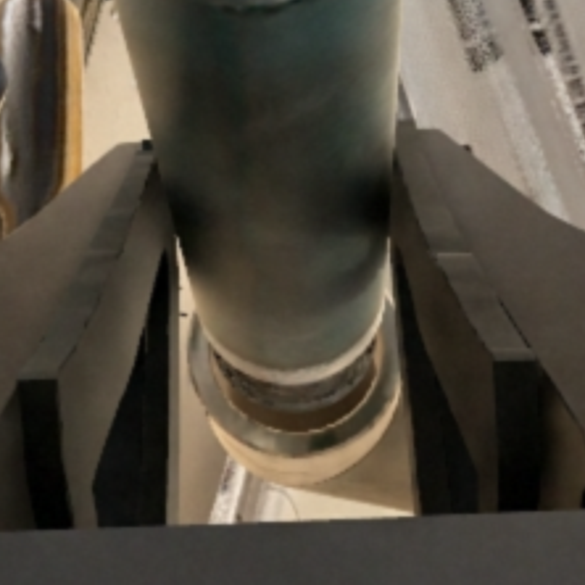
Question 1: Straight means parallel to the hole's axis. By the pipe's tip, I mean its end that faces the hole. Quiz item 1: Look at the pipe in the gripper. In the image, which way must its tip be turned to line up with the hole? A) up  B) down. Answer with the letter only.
A
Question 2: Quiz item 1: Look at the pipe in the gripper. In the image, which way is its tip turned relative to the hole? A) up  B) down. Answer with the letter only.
B
